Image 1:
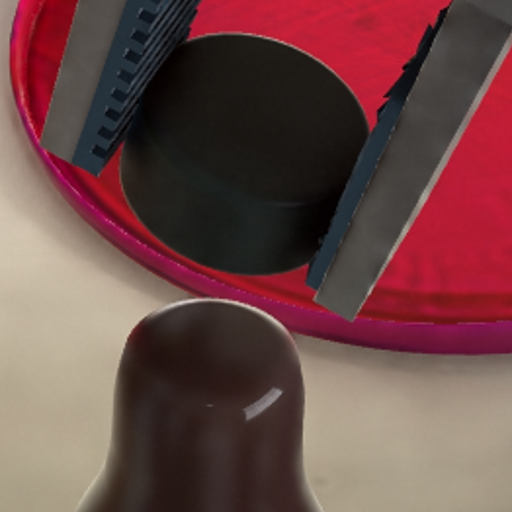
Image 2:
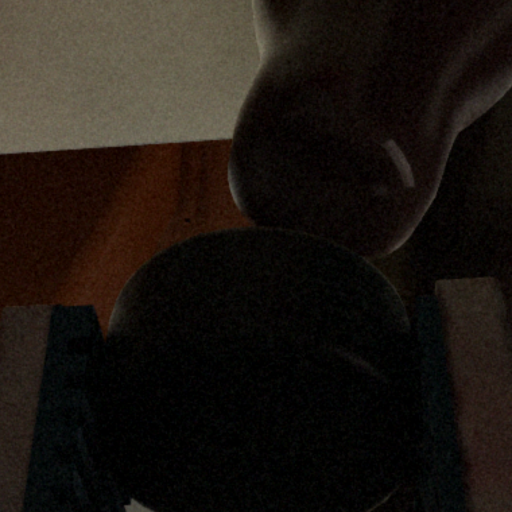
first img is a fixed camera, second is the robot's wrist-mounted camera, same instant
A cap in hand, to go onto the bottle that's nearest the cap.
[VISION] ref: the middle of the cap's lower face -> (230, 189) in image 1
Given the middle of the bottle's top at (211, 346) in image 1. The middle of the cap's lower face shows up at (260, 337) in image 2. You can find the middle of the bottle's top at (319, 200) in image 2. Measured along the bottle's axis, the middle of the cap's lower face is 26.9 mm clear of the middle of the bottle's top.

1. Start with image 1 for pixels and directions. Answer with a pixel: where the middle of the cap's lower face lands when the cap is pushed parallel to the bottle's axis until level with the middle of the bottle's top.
(221, 335)
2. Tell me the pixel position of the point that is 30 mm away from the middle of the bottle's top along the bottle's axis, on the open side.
(221, 183)
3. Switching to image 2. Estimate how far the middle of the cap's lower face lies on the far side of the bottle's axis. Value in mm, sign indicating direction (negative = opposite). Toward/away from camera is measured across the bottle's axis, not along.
-2.7
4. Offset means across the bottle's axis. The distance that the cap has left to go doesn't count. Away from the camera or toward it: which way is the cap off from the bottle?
toward
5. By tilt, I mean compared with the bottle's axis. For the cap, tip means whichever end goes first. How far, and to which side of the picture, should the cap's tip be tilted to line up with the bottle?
13.3° to the right
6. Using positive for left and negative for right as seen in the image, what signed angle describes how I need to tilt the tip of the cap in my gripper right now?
-13.3°
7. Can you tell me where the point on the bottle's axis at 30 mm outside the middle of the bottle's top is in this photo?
(251, 376)
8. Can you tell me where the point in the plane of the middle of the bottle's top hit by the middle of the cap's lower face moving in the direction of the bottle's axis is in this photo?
(320, 182)
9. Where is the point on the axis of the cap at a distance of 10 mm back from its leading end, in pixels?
(256, 410)
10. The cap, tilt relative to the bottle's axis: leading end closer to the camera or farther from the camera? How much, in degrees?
3.9° farther
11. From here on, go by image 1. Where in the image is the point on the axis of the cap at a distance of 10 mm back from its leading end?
(250, 139)
